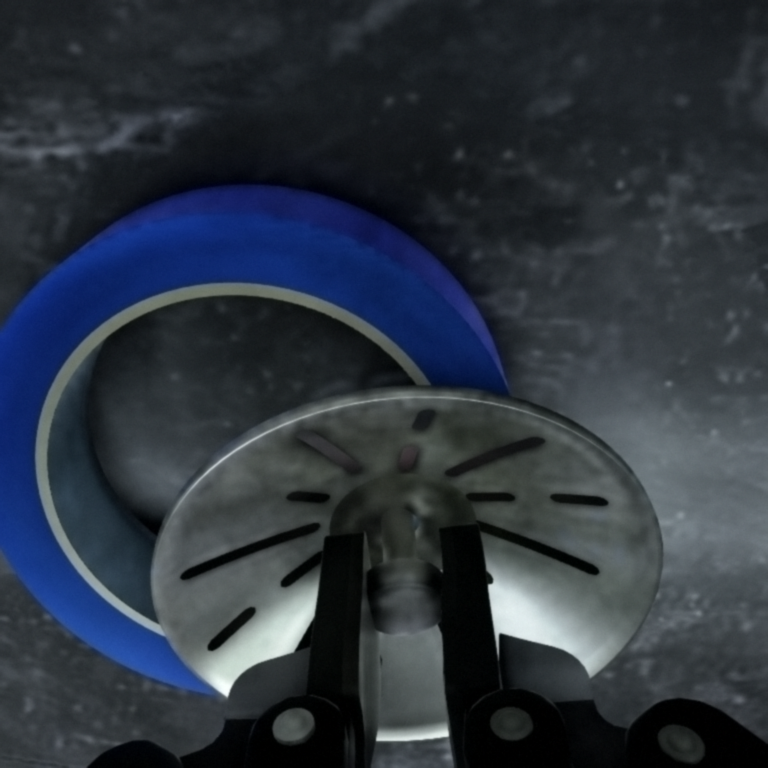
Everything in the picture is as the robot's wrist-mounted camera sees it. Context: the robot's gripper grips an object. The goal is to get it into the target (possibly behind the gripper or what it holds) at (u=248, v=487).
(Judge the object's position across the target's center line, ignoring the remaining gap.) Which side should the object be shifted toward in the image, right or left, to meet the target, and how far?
Left, 29.5 mm

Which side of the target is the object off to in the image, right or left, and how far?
Right, 29.5 mm

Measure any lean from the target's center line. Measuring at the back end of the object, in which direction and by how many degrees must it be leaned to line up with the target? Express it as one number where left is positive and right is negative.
+5°

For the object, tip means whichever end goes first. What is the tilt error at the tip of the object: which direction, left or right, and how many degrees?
Left, 5°

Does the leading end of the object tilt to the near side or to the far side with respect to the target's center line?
near side

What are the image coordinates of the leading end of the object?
[403, 522]

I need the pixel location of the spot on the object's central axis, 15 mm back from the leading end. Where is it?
[408, 584]

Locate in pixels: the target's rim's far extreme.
[232, 647]

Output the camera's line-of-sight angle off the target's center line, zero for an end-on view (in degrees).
31

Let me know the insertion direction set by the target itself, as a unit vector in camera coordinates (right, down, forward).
[0.01, -0.39, 0.92]

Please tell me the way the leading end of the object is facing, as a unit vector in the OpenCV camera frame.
[-0.04, -0.58, 0.81]

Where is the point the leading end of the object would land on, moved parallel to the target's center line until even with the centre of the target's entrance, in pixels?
[403, 504]

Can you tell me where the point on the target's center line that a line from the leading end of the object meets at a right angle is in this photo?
[243, 505]
